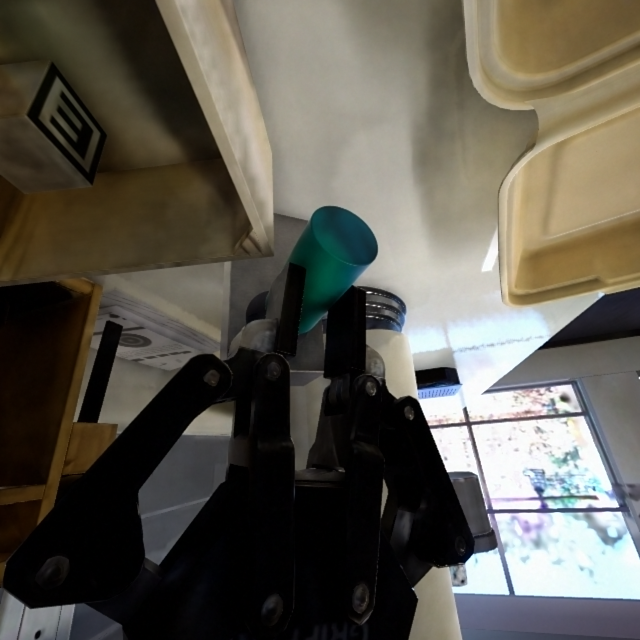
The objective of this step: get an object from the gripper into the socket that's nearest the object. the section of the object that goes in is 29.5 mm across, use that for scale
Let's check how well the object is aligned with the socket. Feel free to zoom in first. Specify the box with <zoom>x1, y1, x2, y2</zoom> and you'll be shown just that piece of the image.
<zoom>220, 220, 420, 420</zoom>
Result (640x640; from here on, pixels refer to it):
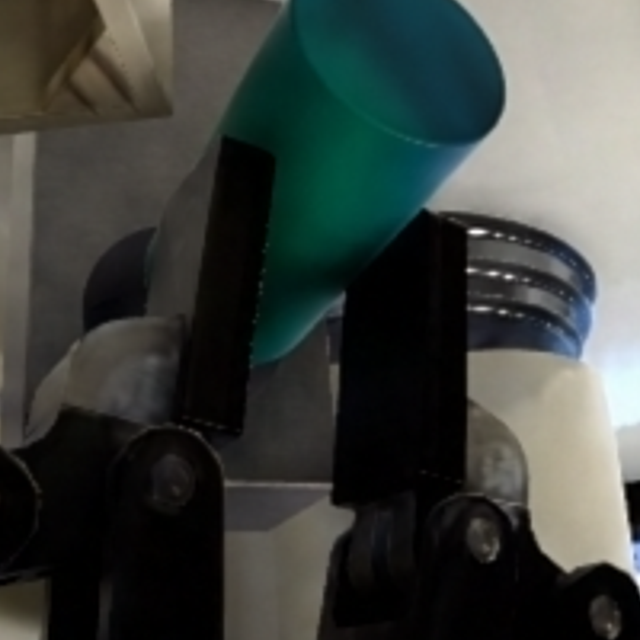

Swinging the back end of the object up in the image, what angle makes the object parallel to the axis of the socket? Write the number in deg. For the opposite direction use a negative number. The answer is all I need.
-5

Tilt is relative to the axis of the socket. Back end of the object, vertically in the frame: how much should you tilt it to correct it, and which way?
5°, down

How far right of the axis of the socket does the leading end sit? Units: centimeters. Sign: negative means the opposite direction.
0.5

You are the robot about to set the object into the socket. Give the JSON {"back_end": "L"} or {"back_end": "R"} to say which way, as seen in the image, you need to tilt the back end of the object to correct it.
{"back_end": "L"}

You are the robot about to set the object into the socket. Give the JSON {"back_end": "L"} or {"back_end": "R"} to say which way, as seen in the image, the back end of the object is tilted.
{"back_end": "R"}

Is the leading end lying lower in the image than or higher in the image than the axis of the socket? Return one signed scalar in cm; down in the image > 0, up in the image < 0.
-0.3

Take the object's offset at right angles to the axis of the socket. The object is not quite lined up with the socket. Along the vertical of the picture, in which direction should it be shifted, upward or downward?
Downward
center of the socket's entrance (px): [187, 317]
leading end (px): [229, 285]
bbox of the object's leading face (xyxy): [143, 211, 310, 365]
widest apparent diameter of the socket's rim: 210 px
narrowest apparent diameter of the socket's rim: 184 px
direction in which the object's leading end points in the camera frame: [-0.42, 0.46, 0.78]
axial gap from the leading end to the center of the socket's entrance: 0.8 cm
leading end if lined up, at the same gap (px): [200, 299]
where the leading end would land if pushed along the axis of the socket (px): [216, 303]
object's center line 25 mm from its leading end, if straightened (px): [283, 213]
